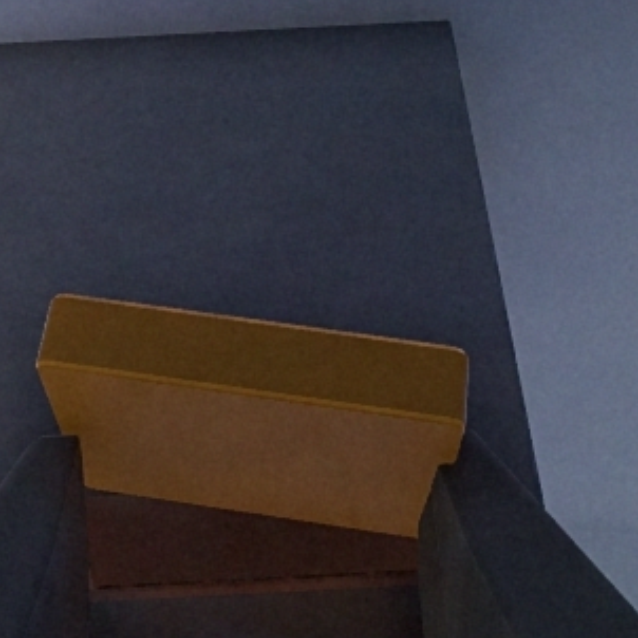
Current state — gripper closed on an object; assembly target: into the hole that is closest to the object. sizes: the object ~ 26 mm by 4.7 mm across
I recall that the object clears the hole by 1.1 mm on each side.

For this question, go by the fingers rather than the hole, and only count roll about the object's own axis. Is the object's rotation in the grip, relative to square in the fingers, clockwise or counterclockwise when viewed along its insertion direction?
Clockwise
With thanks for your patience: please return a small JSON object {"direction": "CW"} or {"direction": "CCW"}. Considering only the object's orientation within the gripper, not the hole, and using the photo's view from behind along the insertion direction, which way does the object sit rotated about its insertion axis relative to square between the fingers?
{"direction": "CW"}
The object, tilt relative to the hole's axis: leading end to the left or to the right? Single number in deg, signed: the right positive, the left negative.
0
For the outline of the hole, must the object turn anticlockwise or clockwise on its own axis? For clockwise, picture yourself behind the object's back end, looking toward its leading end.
Anticlockwise
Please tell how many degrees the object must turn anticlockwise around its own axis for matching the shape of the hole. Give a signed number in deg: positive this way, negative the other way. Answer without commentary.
11
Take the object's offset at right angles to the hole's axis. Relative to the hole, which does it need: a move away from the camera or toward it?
toward
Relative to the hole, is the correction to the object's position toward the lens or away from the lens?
Toward the lens
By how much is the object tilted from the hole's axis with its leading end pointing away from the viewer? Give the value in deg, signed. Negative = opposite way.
11
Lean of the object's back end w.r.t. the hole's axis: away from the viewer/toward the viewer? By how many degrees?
Toward, 11 degrees
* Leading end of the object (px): (259, 481)
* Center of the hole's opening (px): (262, 533)
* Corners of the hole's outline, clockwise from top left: (74, 497), (446, 477), (459, 570), (70, 590)
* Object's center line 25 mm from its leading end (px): (251, 361)
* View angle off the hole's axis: 25 degrees
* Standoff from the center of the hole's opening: 3 mm
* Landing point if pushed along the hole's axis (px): (260, 501)
